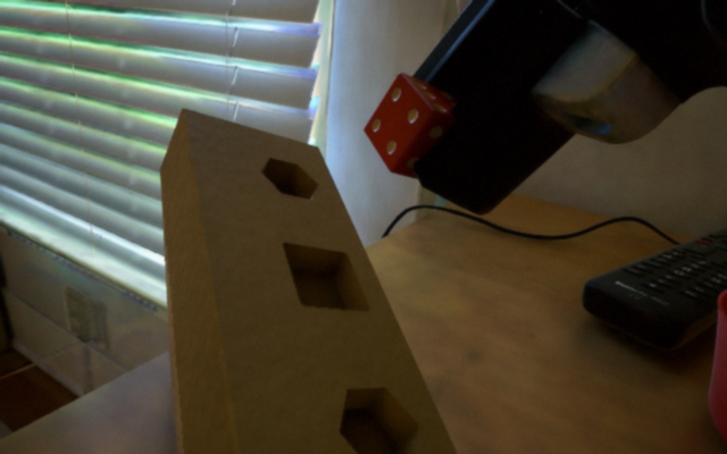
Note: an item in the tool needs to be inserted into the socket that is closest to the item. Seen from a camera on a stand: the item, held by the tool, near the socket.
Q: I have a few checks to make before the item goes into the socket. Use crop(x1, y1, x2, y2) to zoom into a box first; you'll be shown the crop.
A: crop(170, 0, 550, 380)
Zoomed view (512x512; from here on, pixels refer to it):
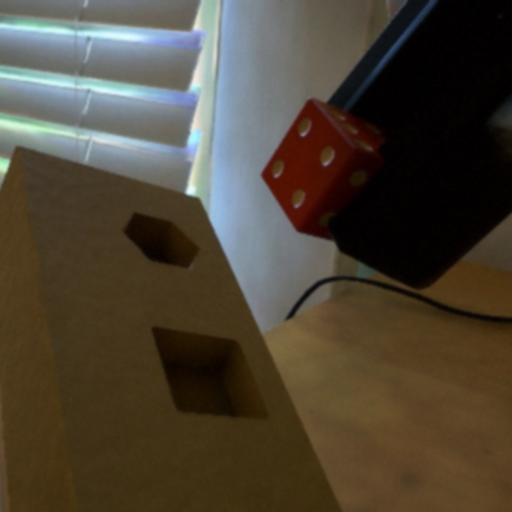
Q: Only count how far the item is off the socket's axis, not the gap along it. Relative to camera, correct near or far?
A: Far
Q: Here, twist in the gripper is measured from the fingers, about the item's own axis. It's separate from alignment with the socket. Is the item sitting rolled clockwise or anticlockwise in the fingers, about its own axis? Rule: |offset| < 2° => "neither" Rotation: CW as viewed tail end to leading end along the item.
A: Anticlockwise
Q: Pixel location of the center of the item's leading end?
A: (312, 213)
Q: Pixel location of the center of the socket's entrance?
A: (210, 372)
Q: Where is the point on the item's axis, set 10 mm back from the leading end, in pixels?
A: (348, 159)
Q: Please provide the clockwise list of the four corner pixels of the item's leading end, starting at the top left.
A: (257, 175), (325, 195), (367, 252), (296, 235)
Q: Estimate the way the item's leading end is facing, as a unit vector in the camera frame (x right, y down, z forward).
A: [-0.48, 0.71, 0.51]
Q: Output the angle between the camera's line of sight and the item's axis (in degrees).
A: 69°
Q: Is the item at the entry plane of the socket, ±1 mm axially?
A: No
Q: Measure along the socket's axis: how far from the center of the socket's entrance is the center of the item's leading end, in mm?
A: 39 mm
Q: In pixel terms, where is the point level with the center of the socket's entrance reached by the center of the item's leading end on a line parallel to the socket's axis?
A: (199, 377)
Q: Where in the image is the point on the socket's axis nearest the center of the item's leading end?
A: (322, 212)
